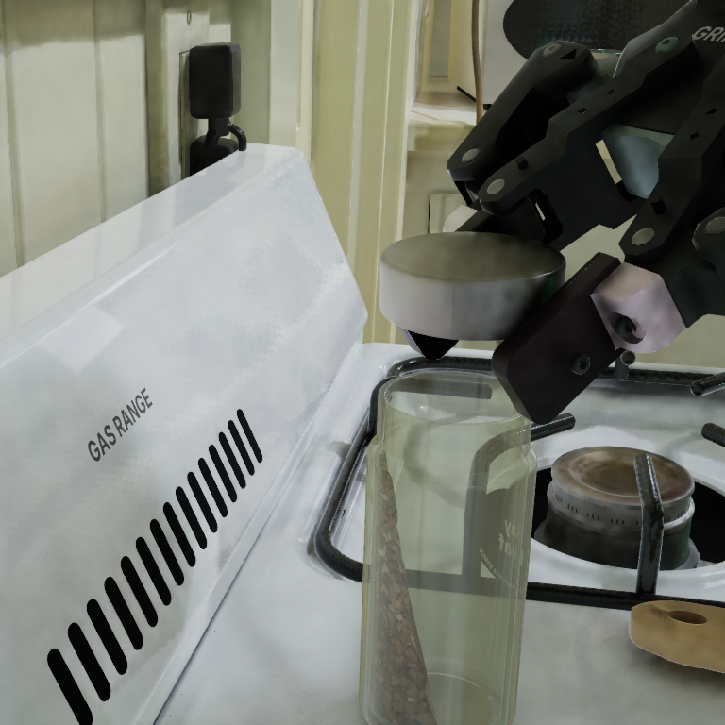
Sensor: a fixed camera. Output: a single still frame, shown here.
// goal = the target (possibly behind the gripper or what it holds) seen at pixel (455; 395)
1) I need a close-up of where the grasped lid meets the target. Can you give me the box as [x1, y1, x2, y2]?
[360, 190, 640, 470]
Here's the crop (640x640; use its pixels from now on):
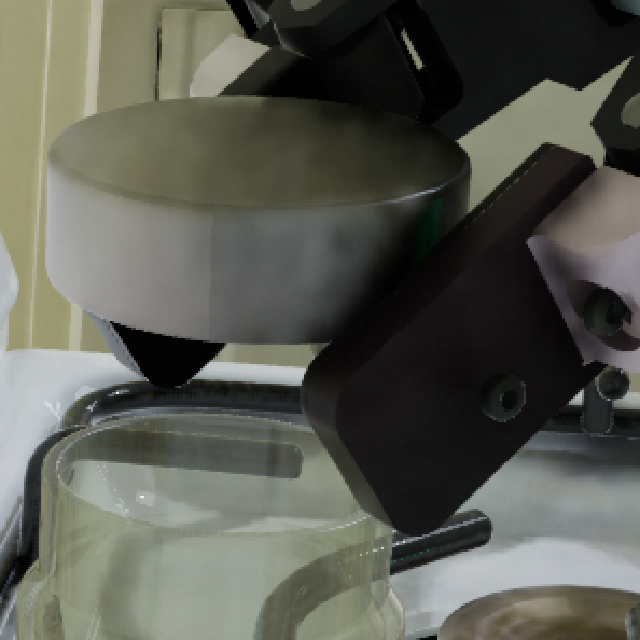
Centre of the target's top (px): [218, 469]
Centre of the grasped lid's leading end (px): [253, 276]
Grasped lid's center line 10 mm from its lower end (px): [256, 184]
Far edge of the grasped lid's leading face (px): [255, 214]
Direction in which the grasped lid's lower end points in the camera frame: [0.00, 0.93, 0.36]
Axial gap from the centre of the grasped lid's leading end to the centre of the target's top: 21 mm
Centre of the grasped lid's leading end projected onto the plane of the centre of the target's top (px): [242, 465]

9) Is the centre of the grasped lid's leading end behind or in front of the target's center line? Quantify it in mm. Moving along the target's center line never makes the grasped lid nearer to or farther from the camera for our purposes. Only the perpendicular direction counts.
2 mm behind

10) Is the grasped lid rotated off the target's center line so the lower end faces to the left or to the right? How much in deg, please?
0.8° right

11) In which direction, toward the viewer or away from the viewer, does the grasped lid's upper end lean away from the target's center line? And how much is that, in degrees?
2.2° toward
